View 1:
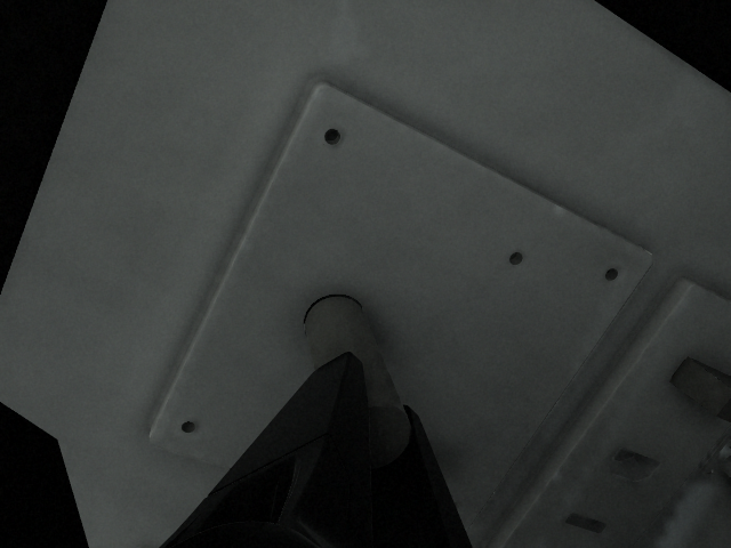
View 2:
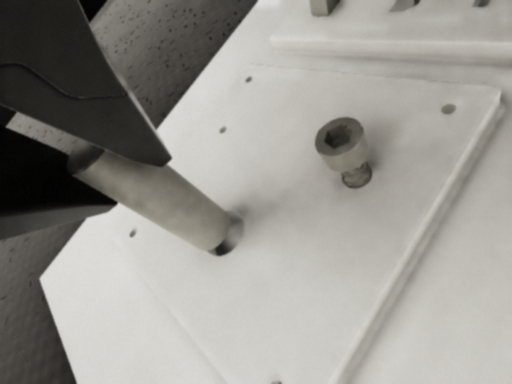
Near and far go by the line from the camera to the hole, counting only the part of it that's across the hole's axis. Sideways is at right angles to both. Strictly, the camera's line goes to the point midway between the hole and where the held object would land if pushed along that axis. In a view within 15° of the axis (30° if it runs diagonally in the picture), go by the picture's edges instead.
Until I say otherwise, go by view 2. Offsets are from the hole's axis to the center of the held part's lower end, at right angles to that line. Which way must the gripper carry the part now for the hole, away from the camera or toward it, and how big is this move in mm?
Toward the camera, 2 mm.

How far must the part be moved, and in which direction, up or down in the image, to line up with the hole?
1 mm up
